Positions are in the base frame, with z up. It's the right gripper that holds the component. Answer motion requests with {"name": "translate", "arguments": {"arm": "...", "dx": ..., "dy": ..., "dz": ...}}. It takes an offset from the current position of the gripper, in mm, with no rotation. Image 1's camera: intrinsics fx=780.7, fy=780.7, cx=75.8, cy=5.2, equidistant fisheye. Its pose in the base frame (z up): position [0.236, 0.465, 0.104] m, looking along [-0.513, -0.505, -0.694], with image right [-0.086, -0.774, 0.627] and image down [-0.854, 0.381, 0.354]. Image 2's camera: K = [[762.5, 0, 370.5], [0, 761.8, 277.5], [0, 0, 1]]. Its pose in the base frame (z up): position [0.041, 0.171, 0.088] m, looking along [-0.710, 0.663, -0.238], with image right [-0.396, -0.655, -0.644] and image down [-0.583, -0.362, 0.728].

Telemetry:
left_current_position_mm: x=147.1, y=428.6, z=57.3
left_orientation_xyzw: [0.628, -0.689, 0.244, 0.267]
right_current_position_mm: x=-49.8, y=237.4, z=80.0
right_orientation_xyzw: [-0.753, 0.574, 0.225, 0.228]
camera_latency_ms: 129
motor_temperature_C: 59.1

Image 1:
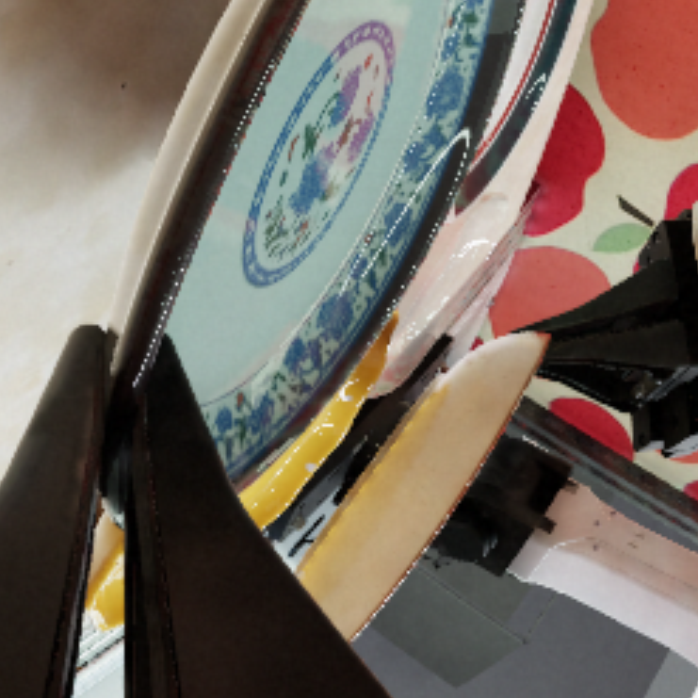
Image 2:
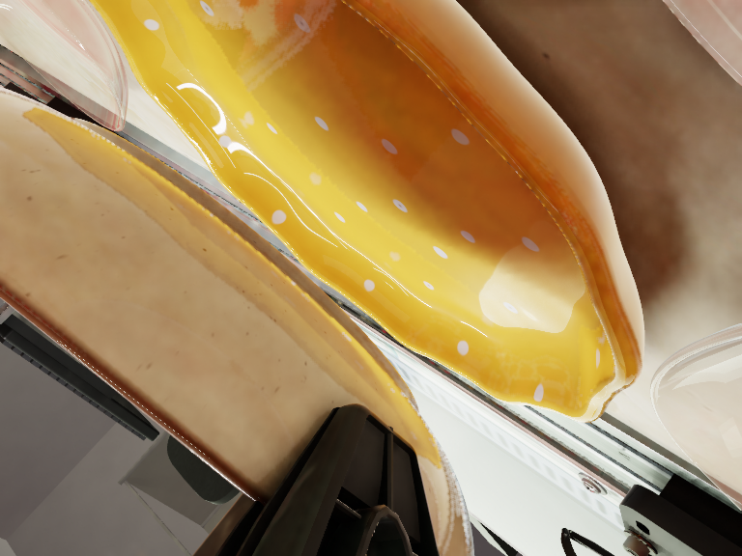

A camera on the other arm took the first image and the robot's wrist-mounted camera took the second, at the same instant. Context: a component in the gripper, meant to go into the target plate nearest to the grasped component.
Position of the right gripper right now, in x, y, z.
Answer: x=-49.8, y=237.4, z=80.0
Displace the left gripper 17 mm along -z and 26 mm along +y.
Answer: {"name": "translate", "arguments": {"arm": "left", "dx": 0.0, "dy": 26.0, "dz": -17.0}}
